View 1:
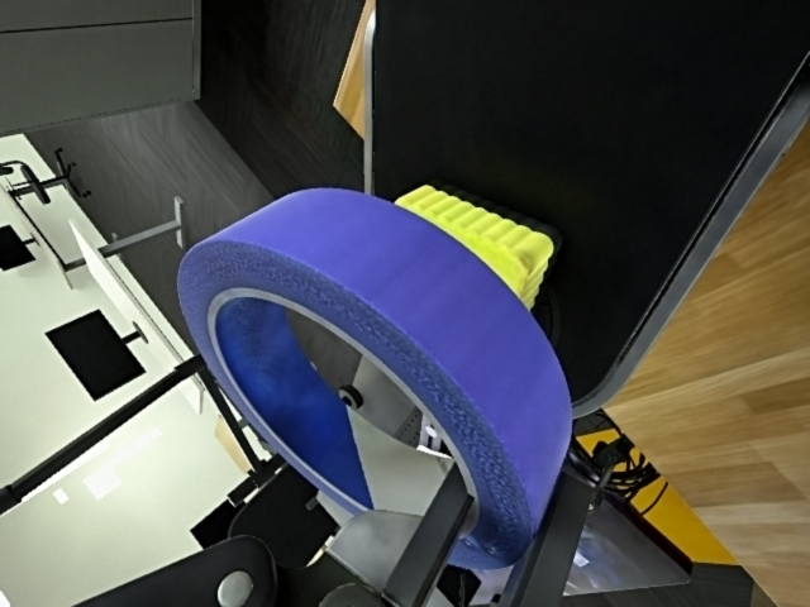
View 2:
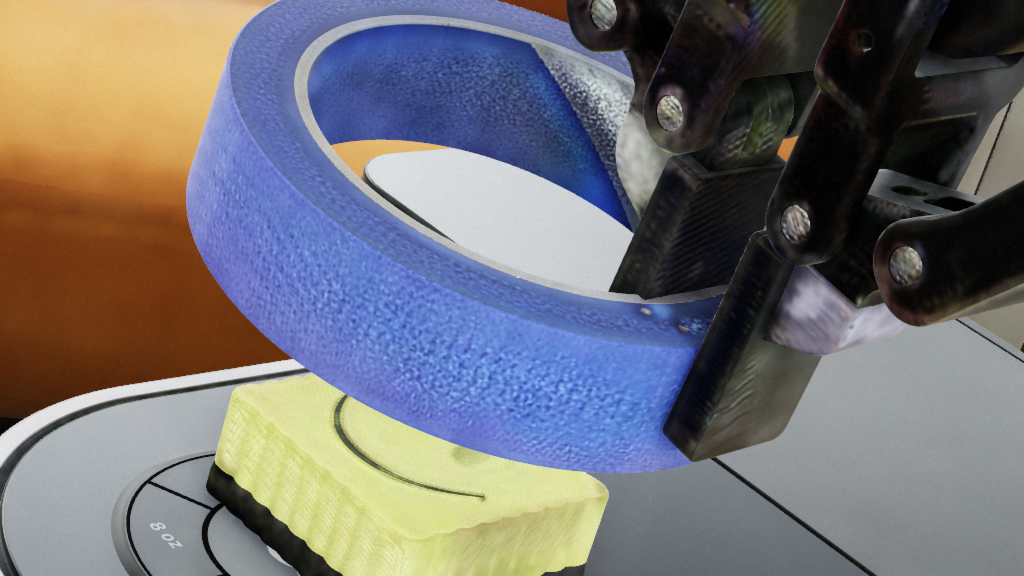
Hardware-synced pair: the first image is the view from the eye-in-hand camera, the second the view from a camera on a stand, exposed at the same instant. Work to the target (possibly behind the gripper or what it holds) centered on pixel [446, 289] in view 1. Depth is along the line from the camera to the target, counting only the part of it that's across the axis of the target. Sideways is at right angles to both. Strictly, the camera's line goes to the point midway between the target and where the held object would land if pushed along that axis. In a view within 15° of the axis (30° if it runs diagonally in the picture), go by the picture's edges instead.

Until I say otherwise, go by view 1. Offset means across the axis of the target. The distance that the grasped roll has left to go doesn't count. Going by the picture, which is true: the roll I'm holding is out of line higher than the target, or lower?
lower

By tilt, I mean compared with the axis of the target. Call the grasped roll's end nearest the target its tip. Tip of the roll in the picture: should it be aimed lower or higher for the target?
lower

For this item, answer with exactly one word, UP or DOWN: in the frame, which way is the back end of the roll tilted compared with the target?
DOWN

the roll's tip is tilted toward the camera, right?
no

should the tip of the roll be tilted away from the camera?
no

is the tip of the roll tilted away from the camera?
yes
